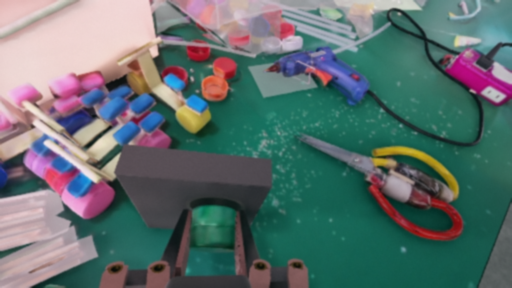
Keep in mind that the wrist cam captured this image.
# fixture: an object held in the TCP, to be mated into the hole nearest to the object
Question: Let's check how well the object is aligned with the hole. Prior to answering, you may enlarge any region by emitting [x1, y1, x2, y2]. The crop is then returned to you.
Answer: [180, 150, 280, 250]
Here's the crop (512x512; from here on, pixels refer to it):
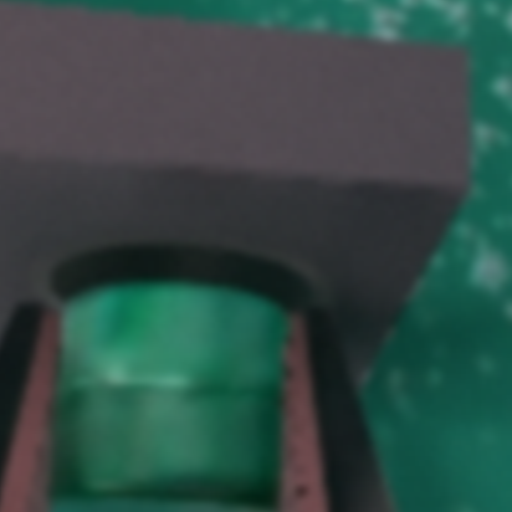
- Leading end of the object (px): (179, 310)
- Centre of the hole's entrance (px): (184, 292)
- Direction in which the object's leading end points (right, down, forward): [0.02, -0.87, 0.49]
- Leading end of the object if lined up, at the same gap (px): (182, 310)
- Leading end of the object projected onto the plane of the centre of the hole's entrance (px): (181, 292)
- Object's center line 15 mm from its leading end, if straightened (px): (167, 419)

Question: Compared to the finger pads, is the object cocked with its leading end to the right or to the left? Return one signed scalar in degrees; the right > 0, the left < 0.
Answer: 3

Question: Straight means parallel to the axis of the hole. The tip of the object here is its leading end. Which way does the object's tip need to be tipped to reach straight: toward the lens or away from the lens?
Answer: Away from the lens, by 4°.

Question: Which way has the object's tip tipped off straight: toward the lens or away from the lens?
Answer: Toward the lens, by 4°.
